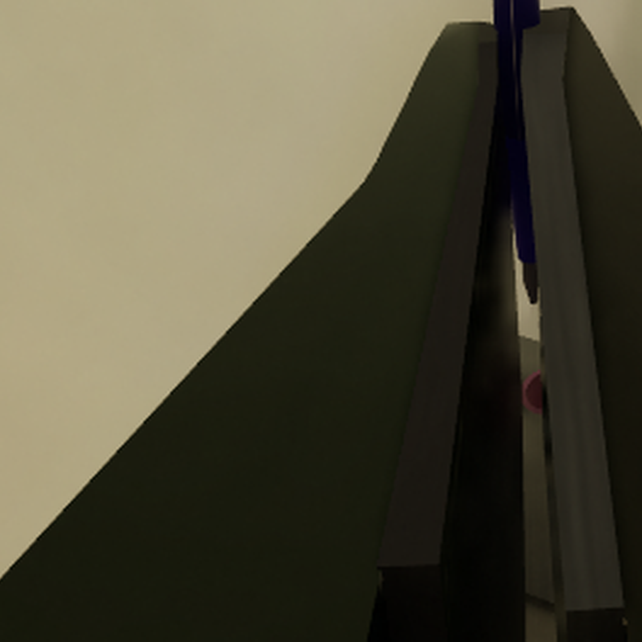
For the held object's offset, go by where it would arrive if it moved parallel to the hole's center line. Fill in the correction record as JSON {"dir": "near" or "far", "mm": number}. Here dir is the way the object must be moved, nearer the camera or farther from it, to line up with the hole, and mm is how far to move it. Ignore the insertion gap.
{"dir": "near", "mm": 2.8}

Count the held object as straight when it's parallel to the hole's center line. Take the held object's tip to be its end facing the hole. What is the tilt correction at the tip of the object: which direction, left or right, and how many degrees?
Right, 8°

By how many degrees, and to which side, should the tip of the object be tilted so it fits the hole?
8° to the right

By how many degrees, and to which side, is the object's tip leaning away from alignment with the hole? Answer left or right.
8 degrees, left
